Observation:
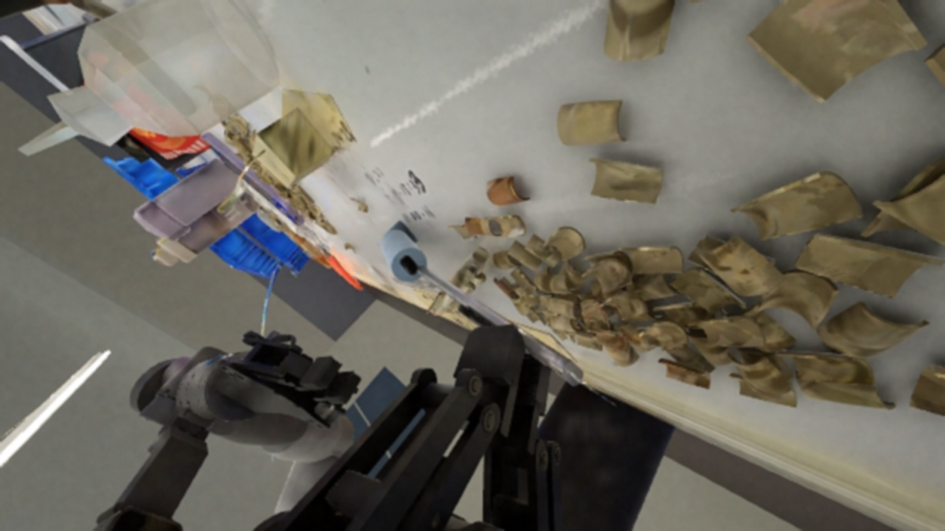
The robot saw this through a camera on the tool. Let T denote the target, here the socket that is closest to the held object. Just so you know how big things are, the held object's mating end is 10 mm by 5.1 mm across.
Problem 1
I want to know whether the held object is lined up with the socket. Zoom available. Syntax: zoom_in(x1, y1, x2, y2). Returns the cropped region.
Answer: zoom_in(340, 210, 490, 360)
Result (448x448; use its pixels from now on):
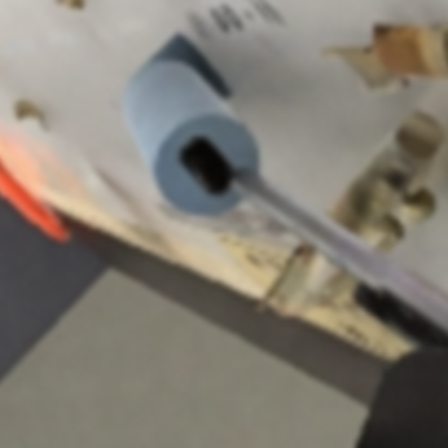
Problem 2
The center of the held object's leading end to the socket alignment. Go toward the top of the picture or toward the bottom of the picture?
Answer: up
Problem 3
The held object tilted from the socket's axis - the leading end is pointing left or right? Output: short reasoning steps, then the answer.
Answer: Leading end at (252, 187)
50 mm back along its center line: (382, 276)
If it were straight, that would be at (336, 300)
The difference has a component of 48.5 px right
At about 6.58 px/mm, that's 48.5 / 6.58 = 7.4 mm
Its rear end leans asin(7.4 / 50) = 9° that way, so its leading end points left
Final answer: left
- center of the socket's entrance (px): (208, 166)
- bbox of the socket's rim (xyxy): [182, 140, 234, 191]
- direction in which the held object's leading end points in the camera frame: [-0.51, -0.24, 0.83]
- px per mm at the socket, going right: 5.3
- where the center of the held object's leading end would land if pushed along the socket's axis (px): (249, 183)
